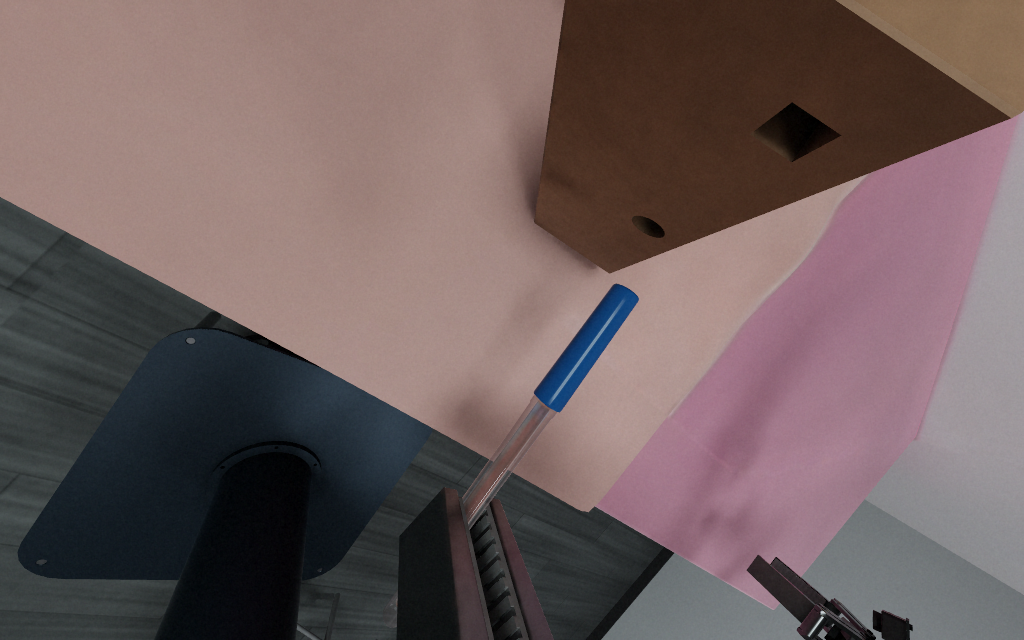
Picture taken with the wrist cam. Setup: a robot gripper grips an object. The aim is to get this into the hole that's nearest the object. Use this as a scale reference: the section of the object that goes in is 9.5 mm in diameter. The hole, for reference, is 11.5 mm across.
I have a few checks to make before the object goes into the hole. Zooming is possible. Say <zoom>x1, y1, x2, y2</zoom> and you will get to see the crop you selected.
<zoom>560, 150, 820, 410</zoom>
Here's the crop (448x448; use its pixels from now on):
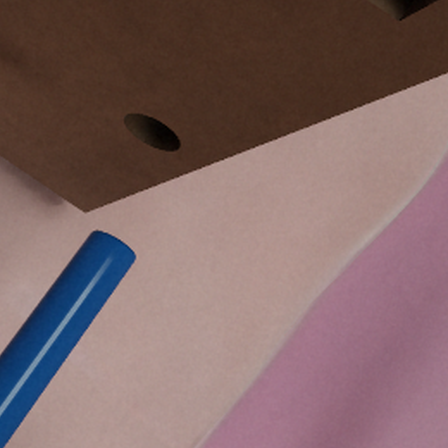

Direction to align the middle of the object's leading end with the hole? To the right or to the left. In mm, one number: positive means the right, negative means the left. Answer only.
-5.8

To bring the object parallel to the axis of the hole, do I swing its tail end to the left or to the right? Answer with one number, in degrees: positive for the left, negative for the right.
-1

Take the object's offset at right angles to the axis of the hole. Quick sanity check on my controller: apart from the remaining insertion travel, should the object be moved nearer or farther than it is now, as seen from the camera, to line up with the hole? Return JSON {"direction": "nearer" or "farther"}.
{"direction": "farther"}

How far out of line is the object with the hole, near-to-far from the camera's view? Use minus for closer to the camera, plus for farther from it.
-7.7 mm
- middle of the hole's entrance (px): x=151, y=132
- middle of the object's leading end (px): x=115, y=242
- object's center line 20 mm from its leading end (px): x=47, y=337
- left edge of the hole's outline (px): x=123, y=117
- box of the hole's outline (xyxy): [123, 113, 180, 151]
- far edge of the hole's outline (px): x=145, y=143
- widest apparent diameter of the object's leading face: 53 px
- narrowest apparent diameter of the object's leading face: 12 px
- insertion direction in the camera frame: [0.56, -0.83, -0.05]
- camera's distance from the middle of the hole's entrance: 11.5 cm
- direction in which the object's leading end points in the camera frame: [0.58, -0.82, -0.04]
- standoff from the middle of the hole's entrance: 22.2 mm
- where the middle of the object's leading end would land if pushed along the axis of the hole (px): x=191, y=133
